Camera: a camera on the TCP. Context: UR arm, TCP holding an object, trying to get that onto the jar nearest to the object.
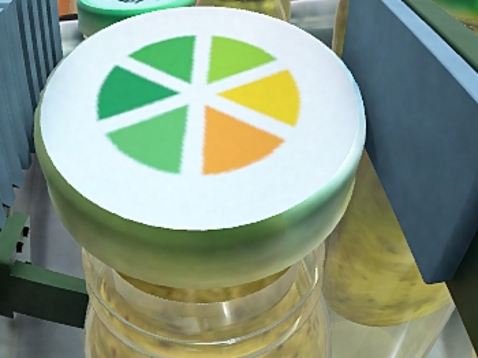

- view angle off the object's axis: 40.9°

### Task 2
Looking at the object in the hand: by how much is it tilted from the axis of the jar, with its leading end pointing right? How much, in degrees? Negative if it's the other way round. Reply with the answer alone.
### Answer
0.0
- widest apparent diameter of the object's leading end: 308 px
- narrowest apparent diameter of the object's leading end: 237 px
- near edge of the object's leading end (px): [205, 291]

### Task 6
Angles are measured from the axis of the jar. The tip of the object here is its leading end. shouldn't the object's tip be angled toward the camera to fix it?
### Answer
yes

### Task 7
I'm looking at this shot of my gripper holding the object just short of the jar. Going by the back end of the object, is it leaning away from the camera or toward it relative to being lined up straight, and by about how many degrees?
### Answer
Toward the camera, 13.9°
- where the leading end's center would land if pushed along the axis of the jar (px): [202, 215]
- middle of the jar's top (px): [202, 218]
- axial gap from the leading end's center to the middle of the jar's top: 15.7 mm
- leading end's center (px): [200, 148]
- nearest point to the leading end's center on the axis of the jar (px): [200, 151]
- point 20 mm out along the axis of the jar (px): [199, 129]
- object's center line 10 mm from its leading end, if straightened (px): [198, 96]
